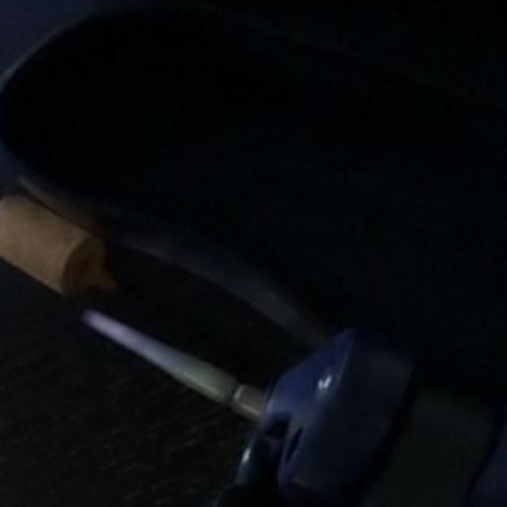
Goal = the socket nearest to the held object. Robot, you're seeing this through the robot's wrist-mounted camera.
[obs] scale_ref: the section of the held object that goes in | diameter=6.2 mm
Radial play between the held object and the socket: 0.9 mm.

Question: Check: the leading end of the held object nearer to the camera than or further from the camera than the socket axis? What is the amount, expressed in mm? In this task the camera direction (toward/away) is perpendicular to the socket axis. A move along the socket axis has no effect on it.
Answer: further, 11 mm
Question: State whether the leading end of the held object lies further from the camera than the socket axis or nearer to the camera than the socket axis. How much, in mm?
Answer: further, 11 mm
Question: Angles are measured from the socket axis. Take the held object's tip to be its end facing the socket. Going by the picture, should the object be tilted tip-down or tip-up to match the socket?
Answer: tip-up
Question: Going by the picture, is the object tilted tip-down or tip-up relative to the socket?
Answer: tip-down
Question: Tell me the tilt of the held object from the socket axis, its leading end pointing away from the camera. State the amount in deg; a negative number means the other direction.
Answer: -3
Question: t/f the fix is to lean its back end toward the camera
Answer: true
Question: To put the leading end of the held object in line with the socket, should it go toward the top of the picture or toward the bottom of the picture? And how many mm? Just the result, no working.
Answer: up, 14 mm
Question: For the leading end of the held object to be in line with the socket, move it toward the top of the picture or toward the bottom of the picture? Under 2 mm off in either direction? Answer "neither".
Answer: up
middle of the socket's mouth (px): (83, 267)
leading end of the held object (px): (84, 314)
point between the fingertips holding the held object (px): (293, 419)
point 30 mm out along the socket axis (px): (153, 308)
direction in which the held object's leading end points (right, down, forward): [-0.84, -0.44, 0.31]
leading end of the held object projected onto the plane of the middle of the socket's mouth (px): (76, 309)
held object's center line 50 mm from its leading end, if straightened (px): (199, 385)
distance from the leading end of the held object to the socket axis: 18 mm
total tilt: 4°
